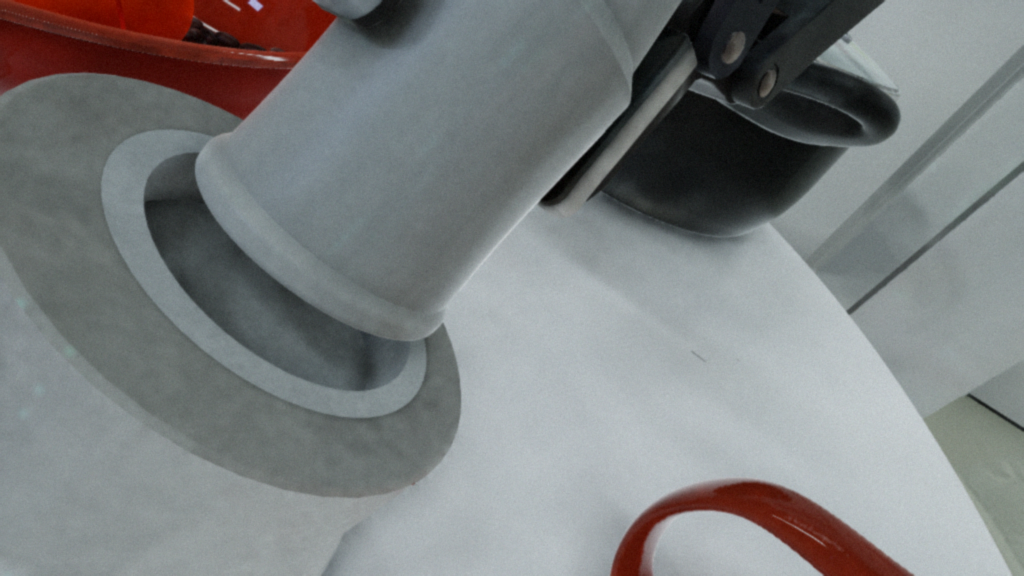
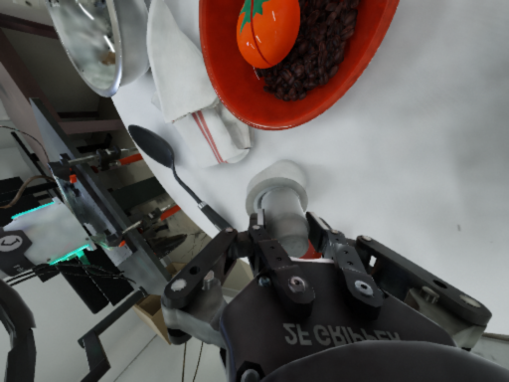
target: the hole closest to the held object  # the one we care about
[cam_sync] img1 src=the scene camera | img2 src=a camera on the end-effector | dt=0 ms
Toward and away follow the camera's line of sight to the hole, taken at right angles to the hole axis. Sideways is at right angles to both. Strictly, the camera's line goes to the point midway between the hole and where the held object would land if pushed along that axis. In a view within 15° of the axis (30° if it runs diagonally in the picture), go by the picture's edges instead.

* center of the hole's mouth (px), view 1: (304, 267)
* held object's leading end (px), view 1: (331, 246)
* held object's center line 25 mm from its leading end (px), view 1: (426, 136)
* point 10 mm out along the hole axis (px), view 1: (347, 228)
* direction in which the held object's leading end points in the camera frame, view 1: [-0.69, 0.69, 0.20]
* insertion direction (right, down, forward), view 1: [-0.77, 0.60, 0.24]
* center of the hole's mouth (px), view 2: (276, 205)
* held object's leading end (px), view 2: (280, 203)
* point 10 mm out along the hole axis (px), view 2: (277, 210)
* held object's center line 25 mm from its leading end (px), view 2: (283, 215)
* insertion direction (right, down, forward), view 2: [0.00, -0.52, 0.86]
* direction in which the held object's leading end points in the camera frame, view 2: [0.03, -0.41, 0.91]
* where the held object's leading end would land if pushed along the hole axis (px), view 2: (280, 202)
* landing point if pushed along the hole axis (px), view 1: (320, 256)

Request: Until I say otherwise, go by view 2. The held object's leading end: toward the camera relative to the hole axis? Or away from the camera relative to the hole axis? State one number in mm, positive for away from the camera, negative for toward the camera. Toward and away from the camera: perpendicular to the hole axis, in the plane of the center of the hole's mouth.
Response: -3.4

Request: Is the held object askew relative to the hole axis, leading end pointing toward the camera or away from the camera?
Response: away

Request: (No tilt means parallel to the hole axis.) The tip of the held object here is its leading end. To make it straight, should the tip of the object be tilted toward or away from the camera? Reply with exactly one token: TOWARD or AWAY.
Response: TOWARD

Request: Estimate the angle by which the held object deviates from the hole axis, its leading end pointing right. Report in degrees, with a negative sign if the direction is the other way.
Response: 0

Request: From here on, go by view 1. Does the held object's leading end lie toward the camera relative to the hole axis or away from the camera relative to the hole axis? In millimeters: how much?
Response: 6.3 mm away

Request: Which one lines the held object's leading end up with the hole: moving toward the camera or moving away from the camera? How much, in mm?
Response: 6.3 mm toward
